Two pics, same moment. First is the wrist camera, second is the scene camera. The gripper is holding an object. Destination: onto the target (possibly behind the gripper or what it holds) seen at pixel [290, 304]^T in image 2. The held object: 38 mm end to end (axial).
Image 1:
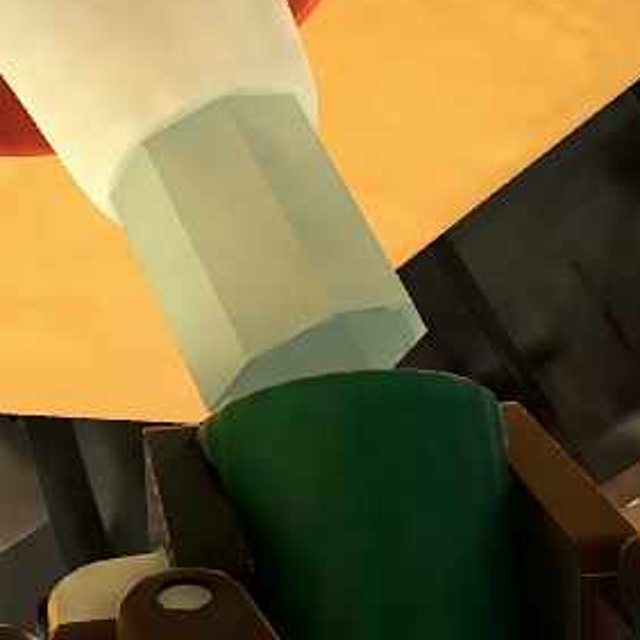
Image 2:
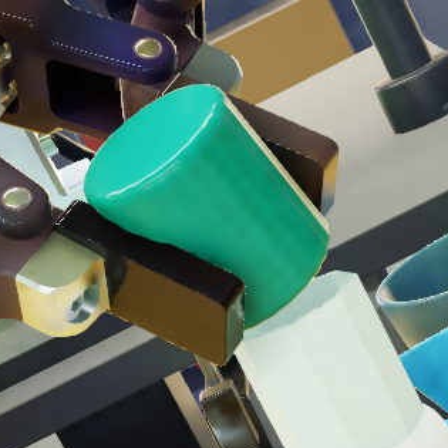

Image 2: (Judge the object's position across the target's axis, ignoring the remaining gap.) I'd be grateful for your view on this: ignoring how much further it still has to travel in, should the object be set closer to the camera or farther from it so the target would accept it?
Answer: closer
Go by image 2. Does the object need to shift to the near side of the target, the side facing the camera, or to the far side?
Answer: near
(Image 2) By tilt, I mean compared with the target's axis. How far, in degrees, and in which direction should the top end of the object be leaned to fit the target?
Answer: 10° to the right
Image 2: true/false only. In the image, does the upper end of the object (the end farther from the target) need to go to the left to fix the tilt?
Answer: false
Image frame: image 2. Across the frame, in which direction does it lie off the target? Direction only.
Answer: left
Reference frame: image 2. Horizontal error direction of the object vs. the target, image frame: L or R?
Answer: L
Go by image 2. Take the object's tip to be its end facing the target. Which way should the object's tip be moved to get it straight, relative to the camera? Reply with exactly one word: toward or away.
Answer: toward
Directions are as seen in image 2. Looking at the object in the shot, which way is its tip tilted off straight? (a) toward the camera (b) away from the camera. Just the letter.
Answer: b
